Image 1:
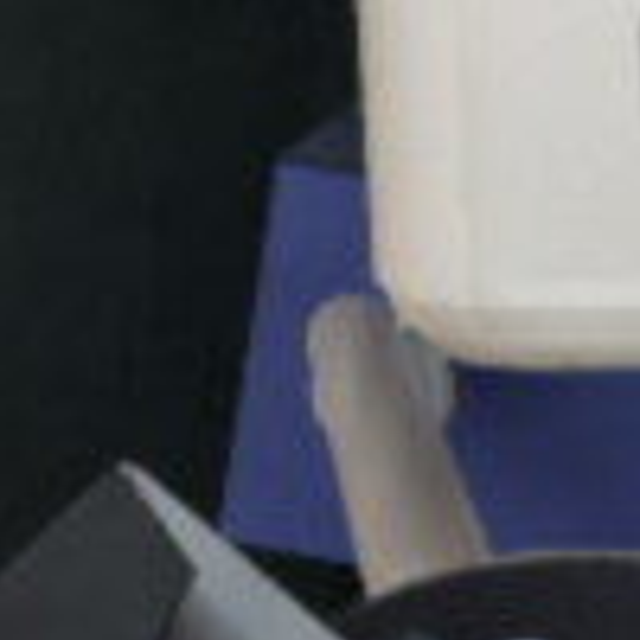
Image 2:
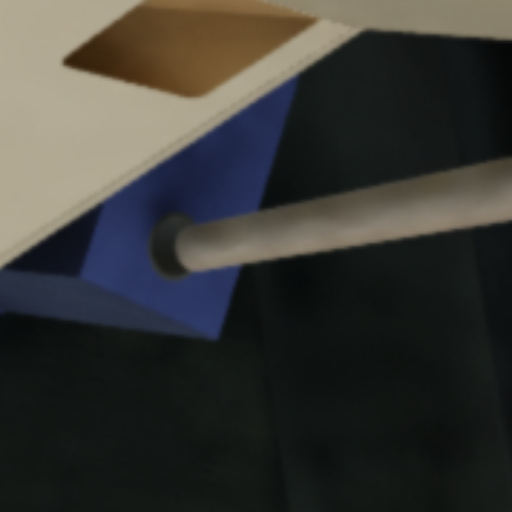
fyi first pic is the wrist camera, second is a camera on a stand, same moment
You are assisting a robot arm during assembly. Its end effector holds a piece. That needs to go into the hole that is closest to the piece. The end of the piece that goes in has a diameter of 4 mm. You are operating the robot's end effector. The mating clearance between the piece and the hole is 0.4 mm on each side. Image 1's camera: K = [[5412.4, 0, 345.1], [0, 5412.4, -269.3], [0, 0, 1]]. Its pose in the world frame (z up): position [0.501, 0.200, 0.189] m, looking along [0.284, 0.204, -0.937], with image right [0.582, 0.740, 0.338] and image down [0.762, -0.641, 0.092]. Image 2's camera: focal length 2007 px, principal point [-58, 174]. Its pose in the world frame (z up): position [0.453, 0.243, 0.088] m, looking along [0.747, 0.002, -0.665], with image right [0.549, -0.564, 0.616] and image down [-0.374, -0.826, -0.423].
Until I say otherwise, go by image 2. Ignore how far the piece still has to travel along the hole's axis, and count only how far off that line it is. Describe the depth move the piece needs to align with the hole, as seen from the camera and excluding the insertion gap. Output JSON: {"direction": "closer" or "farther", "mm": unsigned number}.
{"direction": "farther", "mm": 2.9}
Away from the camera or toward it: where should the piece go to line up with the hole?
Away from it
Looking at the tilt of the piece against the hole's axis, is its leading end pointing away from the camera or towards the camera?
towards
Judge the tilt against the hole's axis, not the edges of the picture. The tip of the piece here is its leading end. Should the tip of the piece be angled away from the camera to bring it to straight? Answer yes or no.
yes
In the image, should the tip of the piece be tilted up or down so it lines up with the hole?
up
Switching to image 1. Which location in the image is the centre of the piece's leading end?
[351, 334]
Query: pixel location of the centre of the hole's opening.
[382, 387]
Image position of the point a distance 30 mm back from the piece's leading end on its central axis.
[414, 528]
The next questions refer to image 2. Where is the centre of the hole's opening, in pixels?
[175, 246]
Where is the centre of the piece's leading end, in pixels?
[185, 250]
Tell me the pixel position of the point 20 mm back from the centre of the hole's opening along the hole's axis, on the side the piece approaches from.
[349, 260]
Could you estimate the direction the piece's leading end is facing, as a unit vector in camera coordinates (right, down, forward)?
[-0.63, 0.17, 0.76]
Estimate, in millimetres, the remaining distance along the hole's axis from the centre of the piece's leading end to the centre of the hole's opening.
4.7 mm
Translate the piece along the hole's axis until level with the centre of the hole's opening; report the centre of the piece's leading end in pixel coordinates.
[147, 247]
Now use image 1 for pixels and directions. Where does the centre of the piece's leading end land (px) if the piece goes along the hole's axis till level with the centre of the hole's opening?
[367, 317]
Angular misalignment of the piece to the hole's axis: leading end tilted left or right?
left
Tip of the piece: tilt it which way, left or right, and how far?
12° to the right
